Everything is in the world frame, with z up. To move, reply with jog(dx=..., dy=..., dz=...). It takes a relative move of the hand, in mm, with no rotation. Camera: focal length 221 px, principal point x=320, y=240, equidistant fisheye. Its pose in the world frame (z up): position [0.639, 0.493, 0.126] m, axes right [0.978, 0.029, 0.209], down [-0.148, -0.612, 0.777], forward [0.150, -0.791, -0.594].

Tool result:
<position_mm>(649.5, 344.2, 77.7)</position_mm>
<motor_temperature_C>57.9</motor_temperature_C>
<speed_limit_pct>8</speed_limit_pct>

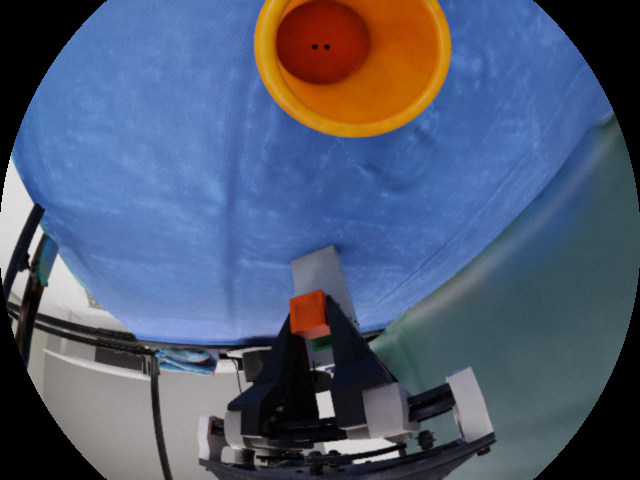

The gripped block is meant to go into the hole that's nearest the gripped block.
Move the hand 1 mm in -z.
jog(dx=0.0, dy=0.0, dz=-1.0)
